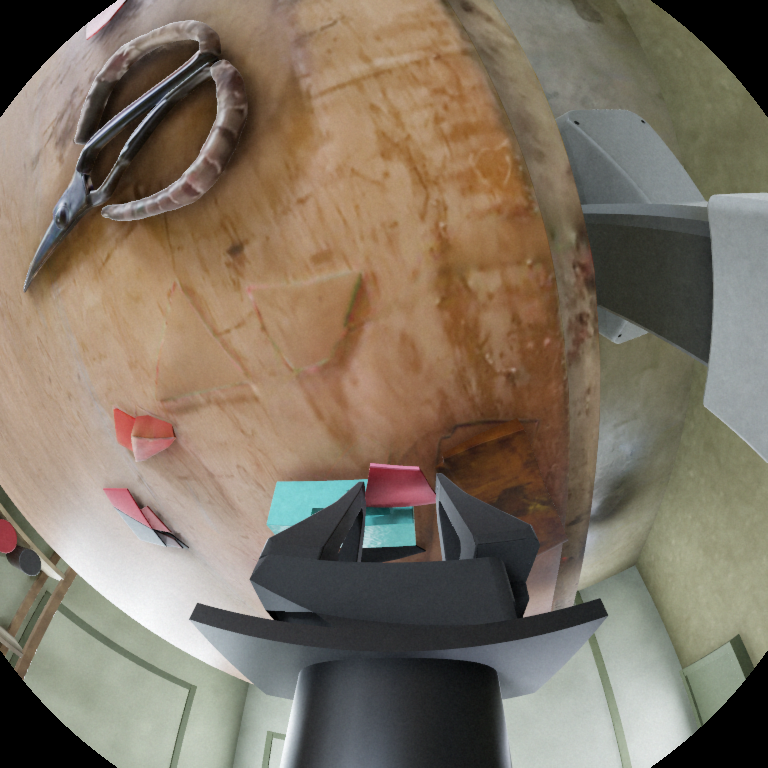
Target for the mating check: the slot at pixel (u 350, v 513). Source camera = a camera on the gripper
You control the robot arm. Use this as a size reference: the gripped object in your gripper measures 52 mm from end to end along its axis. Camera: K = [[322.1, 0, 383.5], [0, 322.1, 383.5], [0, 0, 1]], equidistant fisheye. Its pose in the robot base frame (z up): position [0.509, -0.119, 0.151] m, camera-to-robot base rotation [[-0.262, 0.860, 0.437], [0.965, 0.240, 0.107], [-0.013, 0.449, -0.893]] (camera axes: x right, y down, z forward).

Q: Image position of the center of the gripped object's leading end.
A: [401, 505]

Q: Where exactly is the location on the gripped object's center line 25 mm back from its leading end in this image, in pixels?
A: [397, 489]

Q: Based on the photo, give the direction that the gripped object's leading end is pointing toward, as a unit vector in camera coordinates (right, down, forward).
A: [0.13, 0.64, 0.76]

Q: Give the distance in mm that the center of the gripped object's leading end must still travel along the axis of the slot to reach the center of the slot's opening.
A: 4.4 mm

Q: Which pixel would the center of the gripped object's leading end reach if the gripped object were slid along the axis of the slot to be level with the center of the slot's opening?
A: [402, 509]

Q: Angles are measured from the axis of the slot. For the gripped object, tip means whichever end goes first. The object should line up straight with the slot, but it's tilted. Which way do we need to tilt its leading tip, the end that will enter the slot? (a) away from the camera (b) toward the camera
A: b

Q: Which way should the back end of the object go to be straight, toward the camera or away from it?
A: Away from the camera, by 11°.

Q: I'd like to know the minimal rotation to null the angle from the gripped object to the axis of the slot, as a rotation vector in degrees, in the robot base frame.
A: [4, -10, -1]

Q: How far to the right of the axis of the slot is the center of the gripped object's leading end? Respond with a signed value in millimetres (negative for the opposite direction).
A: 28.2

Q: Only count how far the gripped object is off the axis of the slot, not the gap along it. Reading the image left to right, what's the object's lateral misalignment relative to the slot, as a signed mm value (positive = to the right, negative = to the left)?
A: +28.2 mm

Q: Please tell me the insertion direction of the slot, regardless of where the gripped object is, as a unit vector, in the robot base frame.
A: [0.91, 0.36, -0.20]

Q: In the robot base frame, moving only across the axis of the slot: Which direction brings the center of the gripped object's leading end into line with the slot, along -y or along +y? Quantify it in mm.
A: -y, 26.7 mm

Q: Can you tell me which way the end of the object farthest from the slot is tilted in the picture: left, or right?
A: Left

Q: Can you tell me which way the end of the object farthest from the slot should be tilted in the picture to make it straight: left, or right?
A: Right

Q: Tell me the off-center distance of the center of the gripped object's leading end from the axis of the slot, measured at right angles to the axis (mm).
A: 28.8 mm
